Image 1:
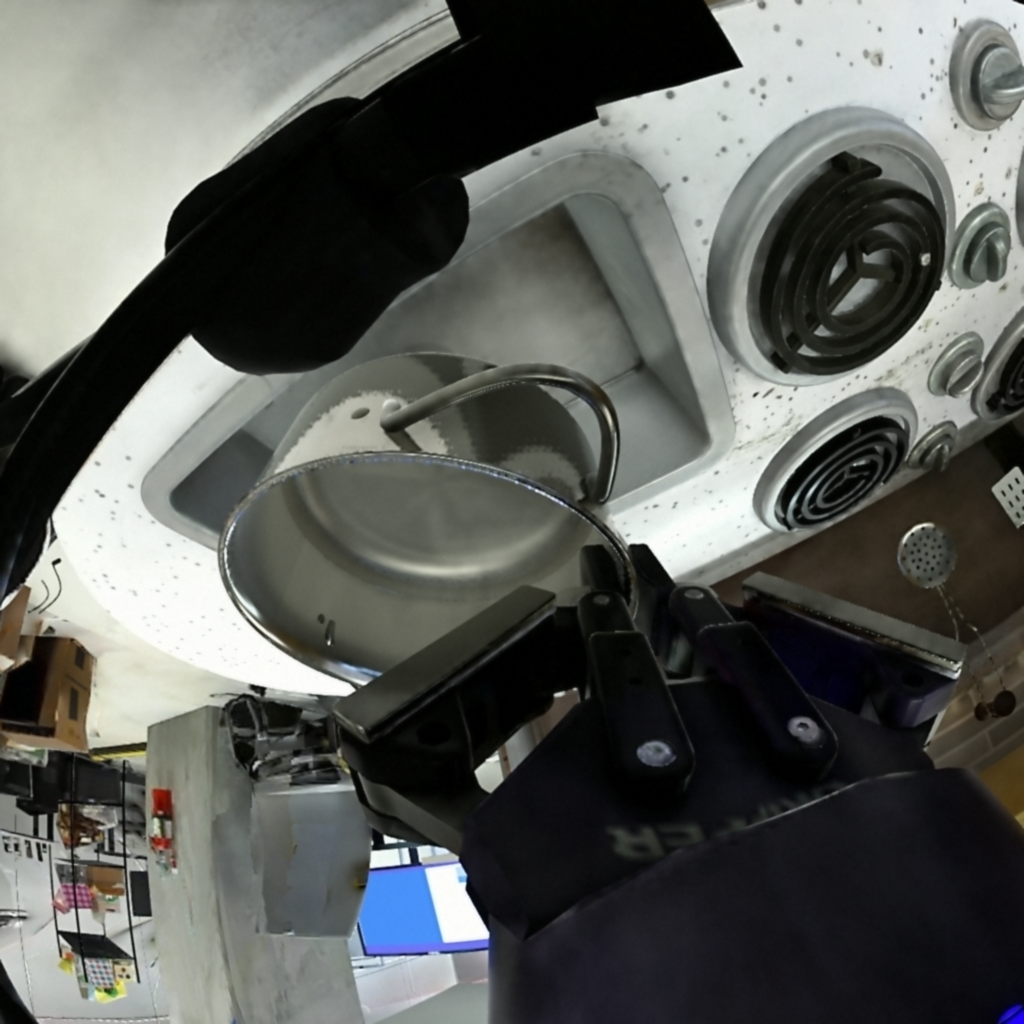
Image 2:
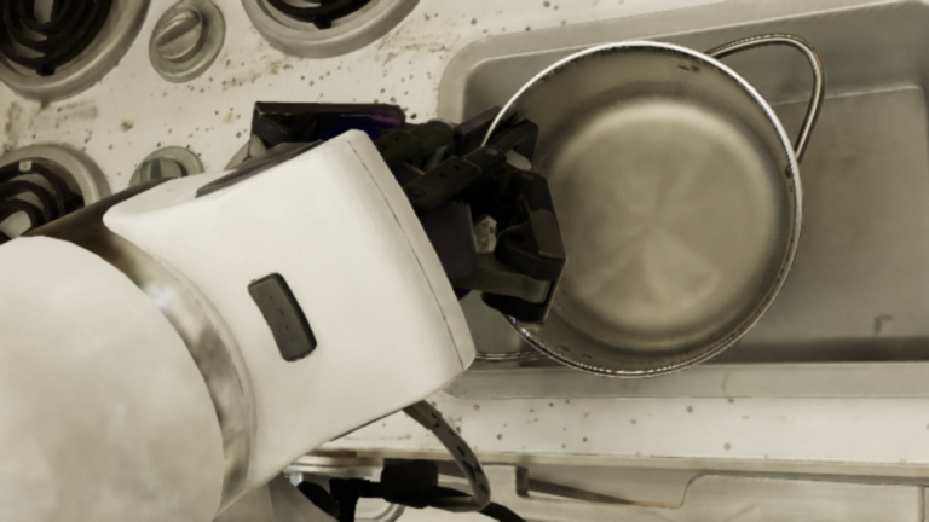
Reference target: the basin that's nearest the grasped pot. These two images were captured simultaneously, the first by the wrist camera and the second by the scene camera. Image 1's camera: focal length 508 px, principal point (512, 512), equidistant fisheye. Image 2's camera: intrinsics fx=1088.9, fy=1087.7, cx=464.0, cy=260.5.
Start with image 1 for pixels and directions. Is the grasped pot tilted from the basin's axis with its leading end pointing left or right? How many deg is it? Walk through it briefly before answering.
Leading end at (440, 478)
50 mm back along its center line: (426, 586)
If it were straight, that would be at (458, 594)
The difference has a component of 30.1 px left
At about 3.11 px/mm, that's 30.1 / 3.11 = 9.7 mm
Its back end leans asin(9.7 / 50) = 11° that way, so its leading end points right
Final answer: right, 11°
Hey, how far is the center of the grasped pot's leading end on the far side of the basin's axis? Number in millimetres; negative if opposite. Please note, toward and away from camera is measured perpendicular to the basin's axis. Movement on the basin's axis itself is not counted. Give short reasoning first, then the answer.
Image 1: leading end at (440, 478), basin at (446, 472)
Image 2: leading end at (651, 222), basin at (682, 192)
Let g be the gap along the axis, d the offset away from image 1's camera, and s the offset to the right in image 1
s ≈ -2.7 mm
In image 1 it looks 2.2 mm out along the axis: 0.75 g + 0.66 d + 0.01 s = 2.2
In image 2 it looks -18.3 mm across the axis (right is positive): 0.9 d - 0.43 s = -18.3
Solving: g = 22.0 mm, d = -21.6 mm
Final answer: -21.6
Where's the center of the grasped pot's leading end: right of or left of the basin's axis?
left
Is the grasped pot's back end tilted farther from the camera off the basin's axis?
no
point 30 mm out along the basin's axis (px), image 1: (455, 527)
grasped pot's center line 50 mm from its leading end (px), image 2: (631, 211)
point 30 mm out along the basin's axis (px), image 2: (666, 171)
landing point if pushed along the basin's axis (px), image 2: (663, 236)
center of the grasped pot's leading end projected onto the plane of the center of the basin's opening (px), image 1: (435, 438)
